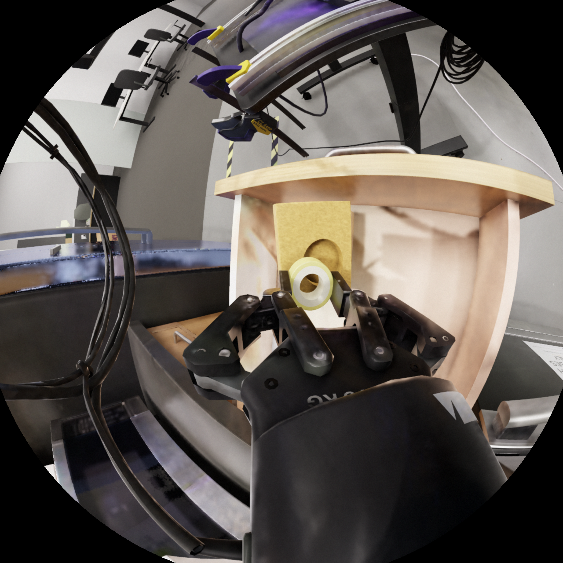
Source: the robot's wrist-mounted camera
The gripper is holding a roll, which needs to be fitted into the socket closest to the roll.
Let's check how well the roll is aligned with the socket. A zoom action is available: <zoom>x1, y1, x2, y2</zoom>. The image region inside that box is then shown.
<zoom>220, 210, 370, 360</zoom>
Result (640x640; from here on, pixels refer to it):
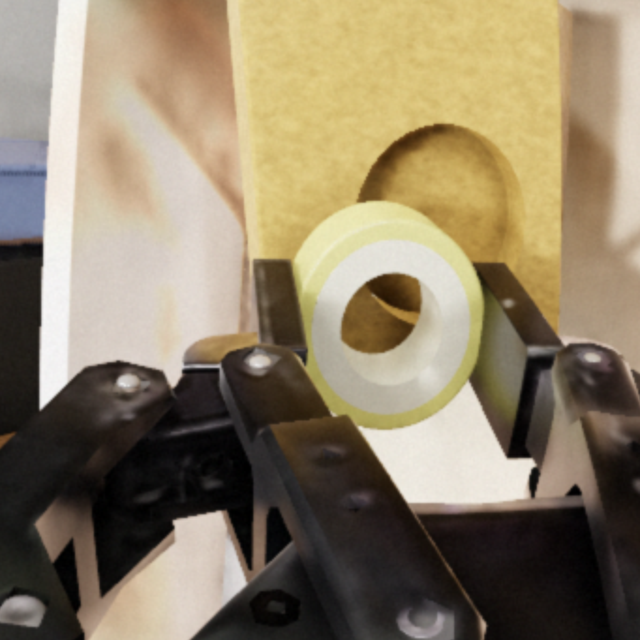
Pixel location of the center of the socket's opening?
(441, 228)
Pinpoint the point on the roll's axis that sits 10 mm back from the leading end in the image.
(384, 320)
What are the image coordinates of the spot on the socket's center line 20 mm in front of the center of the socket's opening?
(475, 253)
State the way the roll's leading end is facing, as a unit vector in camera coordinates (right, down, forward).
[-0.06, -0.33, 0.94]
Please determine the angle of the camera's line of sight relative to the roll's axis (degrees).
22
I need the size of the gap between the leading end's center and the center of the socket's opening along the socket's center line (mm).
11.0
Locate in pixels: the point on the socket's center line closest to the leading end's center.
(459, 241)
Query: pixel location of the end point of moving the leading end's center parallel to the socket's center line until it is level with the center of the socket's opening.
(362, 286)
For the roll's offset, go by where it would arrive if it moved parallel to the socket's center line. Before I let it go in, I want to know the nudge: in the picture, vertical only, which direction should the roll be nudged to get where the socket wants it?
Up
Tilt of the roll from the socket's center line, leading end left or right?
right
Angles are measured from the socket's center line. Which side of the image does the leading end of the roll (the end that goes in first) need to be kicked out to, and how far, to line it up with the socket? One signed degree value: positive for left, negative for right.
4°
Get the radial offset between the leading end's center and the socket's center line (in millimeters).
20.7
